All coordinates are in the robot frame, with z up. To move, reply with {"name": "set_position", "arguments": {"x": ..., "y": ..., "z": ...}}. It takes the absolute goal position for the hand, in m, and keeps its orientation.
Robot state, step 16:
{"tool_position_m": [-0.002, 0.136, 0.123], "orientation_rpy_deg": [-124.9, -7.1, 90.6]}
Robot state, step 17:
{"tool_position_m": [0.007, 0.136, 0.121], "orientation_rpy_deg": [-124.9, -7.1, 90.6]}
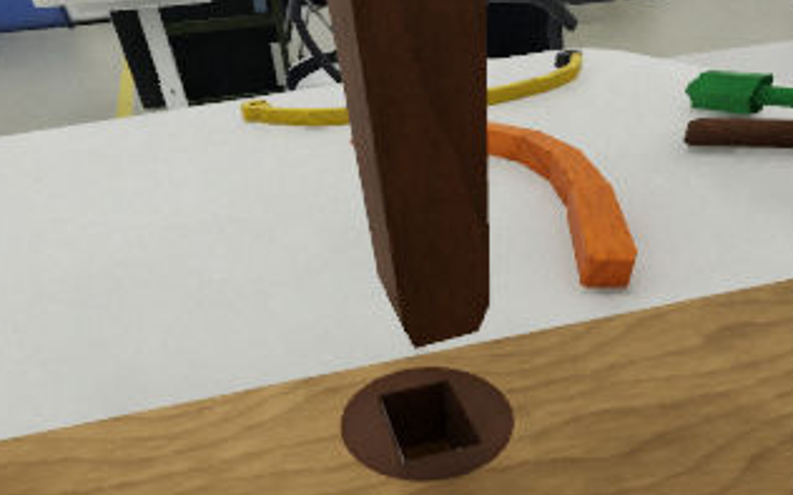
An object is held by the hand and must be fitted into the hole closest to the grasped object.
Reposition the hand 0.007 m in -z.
{"name": "set_position", "arguments": {"x": 0.007, "y": 0.136, "z": 0.114}}
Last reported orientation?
[-124.9, -7.1, 90.6]
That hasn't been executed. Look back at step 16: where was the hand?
[-0.002, 0.136, 0.123]
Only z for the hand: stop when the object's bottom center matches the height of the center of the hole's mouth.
{"name": "set_position", "arguments": {"x": 0.007, "y": 0.136, "z": 0.104}}
